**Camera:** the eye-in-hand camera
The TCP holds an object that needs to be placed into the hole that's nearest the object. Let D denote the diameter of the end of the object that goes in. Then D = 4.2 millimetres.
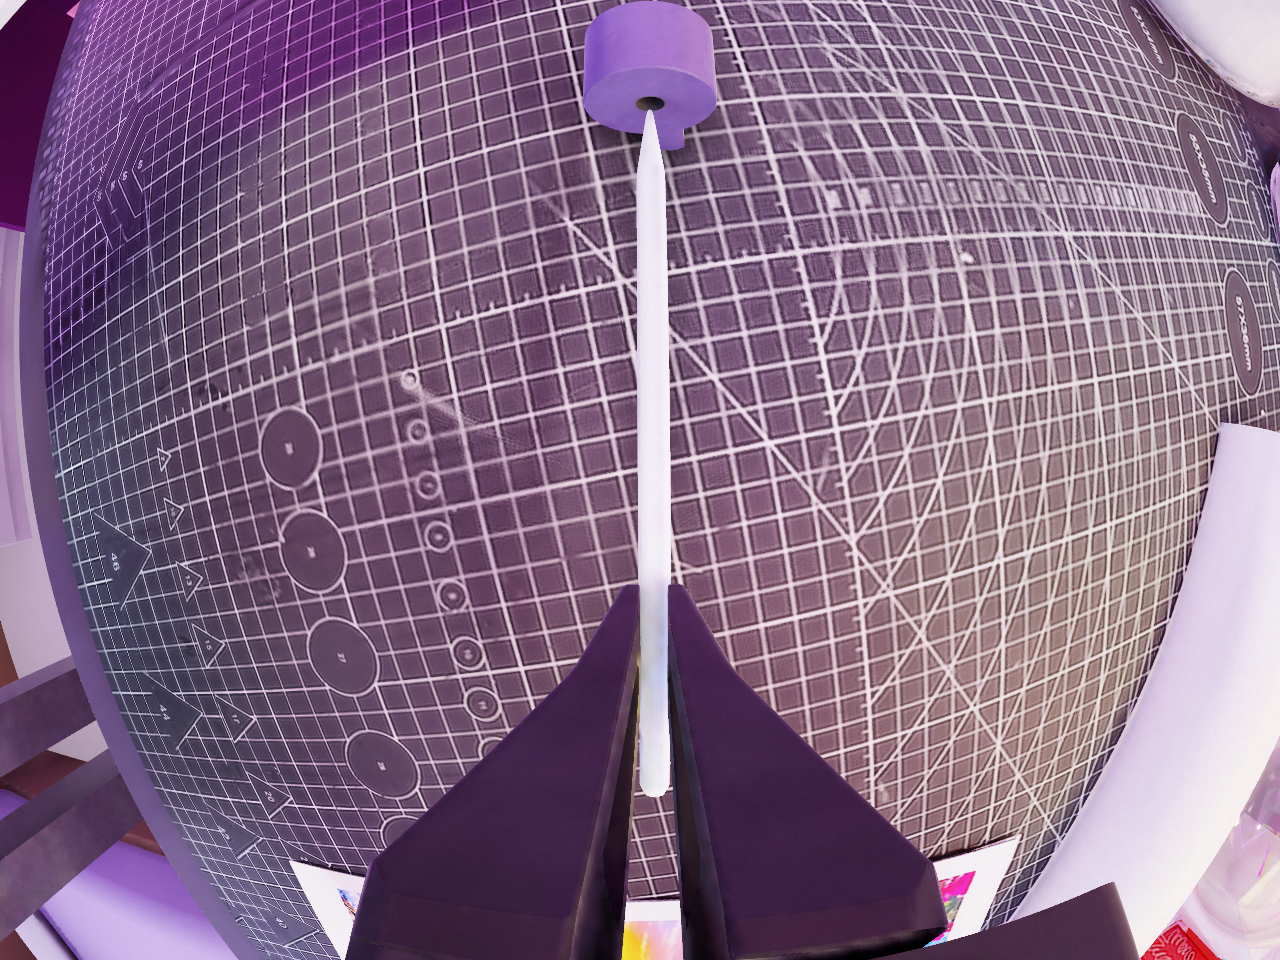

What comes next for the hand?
Swing the object's rear end 6.5 degrees to the far side, pivoting on its leading end. Move the object 2 mm to the far side. Then push it straight in.
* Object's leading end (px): (649, 110)
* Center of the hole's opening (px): (650, 103)
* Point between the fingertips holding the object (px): (653, 607)
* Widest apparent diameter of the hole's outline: 28 px
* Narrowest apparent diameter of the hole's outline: 14 px
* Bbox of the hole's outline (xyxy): [636, 96, 664, 110]
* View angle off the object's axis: 51.8 degrees
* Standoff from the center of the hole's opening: 3 mm
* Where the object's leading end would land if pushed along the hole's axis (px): (649, 100)
